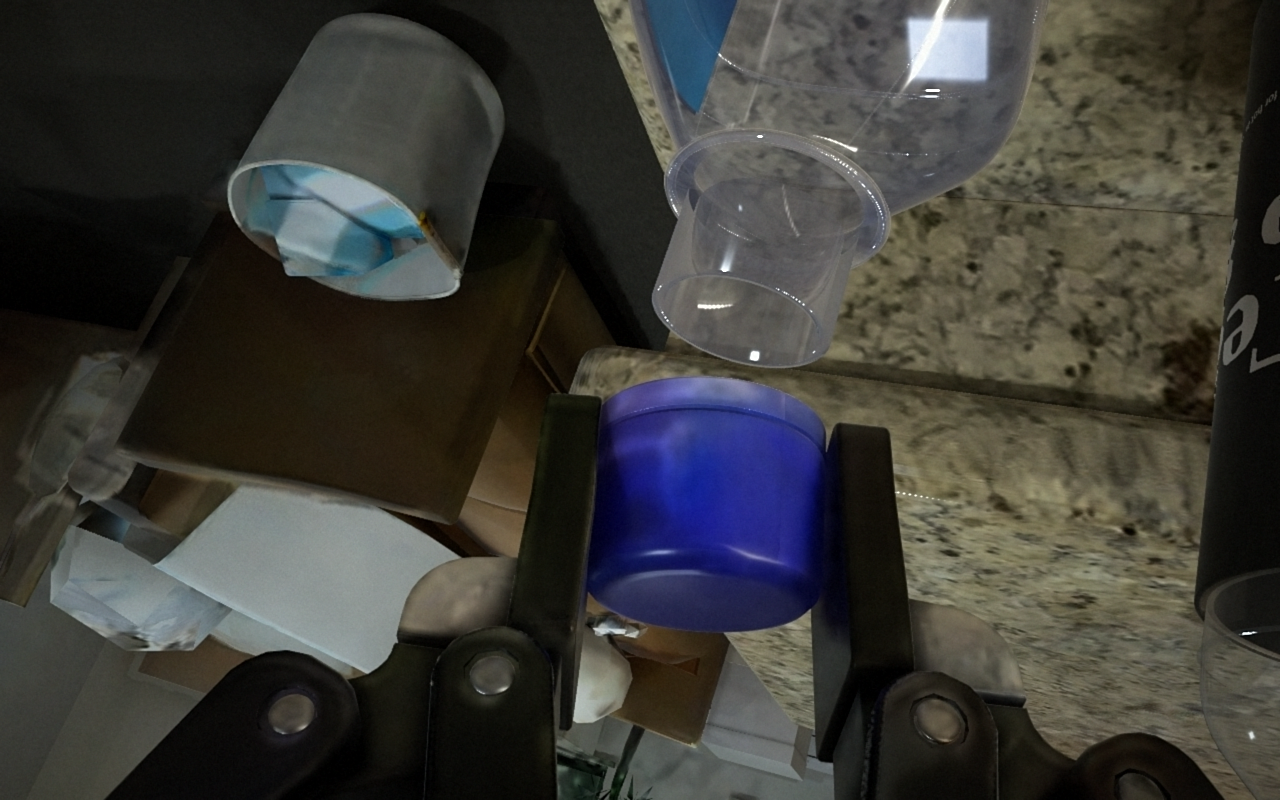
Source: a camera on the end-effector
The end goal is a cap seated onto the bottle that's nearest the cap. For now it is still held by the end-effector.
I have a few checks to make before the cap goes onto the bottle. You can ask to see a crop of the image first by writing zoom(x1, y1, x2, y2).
zoom(460, 230, 930, 700)
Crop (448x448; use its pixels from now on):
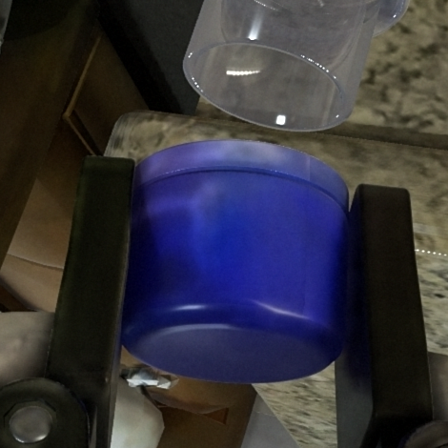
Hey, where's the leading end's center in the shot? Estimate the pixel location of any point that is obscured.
[237, 192]
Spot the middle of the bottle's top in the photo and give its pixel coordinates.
[267, 87]
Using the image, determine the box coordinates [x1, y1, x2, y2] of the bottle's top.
[183, 37, 353, 131]
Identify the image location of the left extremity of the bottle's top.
[182, 62]
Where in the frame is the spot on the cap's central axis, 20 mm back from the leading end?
[229, 330]
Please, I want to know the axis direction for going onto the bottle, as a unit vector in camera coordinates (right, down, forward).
[0.29, -0.88, 0.38]
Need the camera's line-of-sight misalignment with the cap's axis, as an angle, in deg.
63°
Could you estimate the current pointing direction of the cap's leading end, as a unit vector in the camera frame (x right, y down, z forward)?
[0.08, -0.88, 0.47]
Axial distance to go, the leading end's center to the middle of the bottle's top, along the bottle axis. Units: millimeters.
16.2 mm
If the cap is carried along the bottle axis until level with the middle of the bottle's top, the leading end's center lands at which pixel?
[267, 93]
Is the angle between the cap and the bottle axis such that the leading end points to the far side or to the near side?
Far side
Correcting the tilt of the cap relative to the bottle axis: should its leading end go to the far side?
No
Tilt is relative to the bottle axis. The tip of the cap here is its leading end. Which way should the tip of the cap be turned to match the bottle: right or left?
Right
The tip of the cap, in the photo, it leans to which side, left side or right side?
left
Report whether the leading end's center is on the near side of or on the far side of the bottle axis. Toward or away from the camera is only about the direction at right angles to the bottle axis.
Far side
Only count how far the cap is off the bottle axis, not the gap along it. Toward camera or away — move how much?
1.8 mm toward the camera.
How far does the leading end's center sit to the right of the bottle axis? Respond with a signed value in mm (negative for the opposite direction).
0.4
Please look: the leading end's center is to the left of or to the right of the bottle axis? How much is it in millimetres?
Right, 0.4 mm
